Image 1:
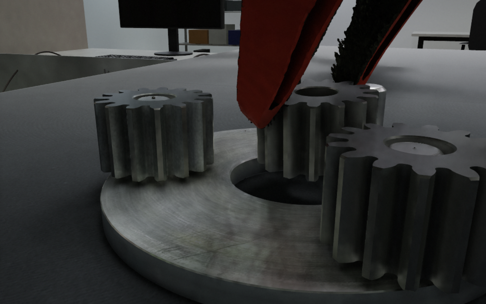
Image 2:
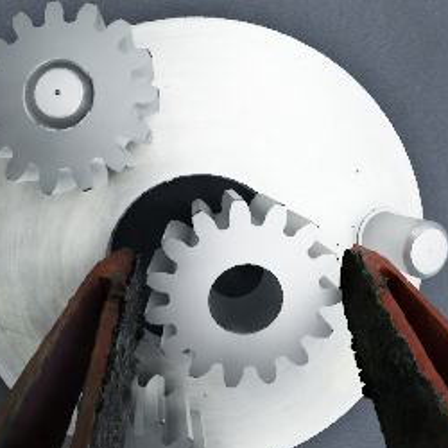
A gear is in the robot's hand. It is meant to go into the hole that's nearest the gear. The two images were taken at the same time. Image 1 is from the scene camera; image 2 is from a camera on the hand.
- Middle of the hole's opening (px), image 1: (300, 174)
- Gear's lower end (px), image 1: (314, 158)
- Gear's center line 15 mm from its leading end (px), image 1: (315, 119)
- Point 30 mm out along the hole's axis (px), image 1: (304, 91)
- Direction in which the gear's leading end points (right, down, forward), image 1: [0.04, 0.93, 0.36]
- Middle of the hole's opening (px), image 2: (200, 269)
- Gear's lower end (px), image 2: (234, 270)
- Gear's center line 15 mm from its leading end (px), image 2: (240, 286)
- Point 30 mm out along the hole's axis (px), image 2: (213, 302)
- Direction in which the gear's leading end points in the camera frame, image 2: [0.03, 0.03, 1.00]
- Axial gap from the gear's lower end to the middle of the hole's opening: 0.0042 m
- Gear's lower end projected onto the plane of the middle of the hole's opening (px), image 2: (232, 266)
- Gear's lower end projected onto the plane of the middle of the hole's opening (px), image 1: (313, 168)

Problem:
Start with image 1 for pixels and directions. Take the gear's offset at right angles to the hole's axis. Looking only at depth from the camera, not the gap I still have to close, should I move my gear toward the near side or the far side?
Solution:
Toward the near side.

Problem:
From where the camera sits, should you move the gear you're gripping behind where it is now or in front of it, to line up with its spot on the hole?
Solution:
In front

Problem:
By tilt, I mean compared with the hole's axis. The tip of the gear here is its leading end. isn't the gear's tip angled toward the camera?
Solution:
no

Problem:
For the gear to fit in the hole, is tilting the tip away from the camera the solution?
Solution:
No
